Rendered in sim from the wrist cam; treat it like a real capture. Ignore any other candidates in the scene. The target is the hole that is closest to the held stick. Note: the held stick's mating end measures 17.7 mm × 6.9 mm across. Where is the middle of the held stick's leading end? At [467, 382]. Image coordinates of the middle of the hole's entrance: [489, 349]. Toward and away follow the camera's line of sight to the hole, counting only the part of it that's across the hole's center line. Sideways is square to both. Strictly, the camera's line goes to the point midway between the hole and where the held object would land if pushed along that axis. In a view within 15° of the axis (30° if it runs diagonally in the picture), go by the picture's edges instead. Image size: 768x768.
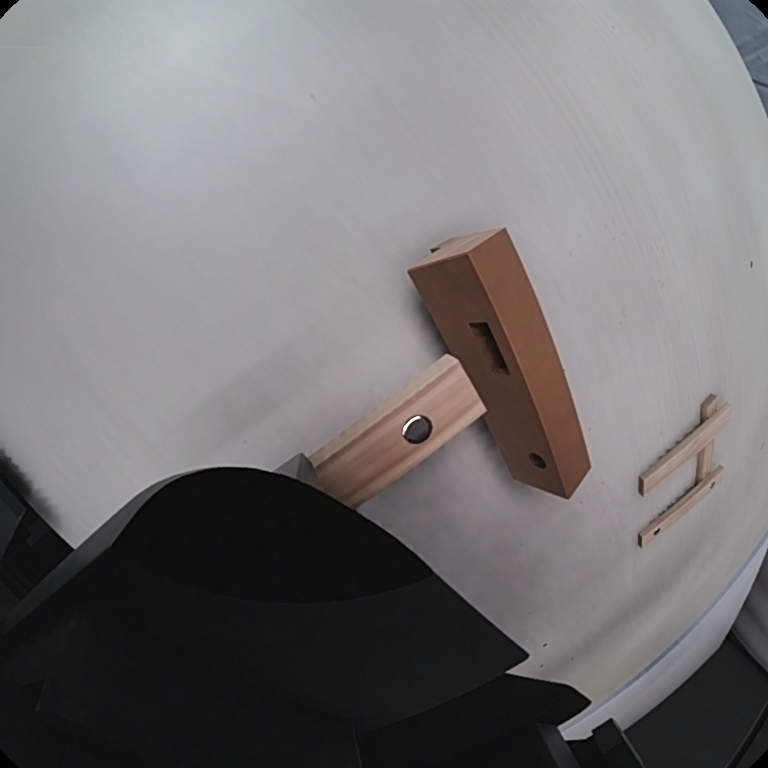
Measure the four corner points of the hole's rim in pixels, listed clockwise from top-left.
[468, 323], [487, 322], [510, 374], [492, 372]
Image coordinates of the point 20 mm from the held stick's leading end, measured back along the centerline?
[406, 429]
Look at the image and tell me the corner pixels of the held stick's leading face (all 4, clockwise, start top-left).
[446, 353], [458, 359], [487, 410], [475, 402]
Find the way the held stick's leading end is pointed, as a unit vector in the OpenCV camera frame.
[0.80, -0.60, 0.04]
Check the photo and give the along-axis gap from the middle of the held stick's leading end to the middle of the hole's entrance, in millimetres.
19
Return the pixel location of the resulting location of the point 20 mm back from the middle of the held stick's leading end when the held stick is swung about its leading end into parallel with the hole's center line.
[414, 432]
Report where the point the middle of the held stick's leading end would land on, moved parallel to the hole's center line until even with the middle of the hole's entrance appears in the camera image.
[509, 341]
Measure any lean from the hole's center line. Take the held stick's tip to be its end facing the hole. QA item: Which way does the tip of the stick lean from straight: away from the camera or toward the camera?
The tip leans 16° toward the camera.
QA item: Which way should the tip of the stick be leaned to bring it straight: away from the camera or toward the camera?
The tip should be leaned 16° away from the camera.
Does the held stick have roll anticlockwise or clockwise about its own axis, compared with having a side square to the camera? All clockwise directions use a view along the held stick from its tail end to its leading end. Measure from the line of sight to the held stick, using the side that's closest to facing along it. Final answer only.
Clockwise
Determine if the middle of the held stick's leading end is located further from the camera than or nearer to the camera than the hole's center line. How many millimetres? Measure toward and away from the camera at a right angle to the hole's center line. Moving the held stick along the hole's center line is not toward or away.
10 mm nearer
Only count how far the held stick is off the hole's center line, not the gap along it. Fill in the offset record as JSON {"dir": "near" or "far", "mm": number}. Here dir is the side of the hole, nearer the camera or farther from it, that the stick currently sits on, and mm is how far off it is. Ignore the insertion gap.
{"dir": "near", "mm": 10}
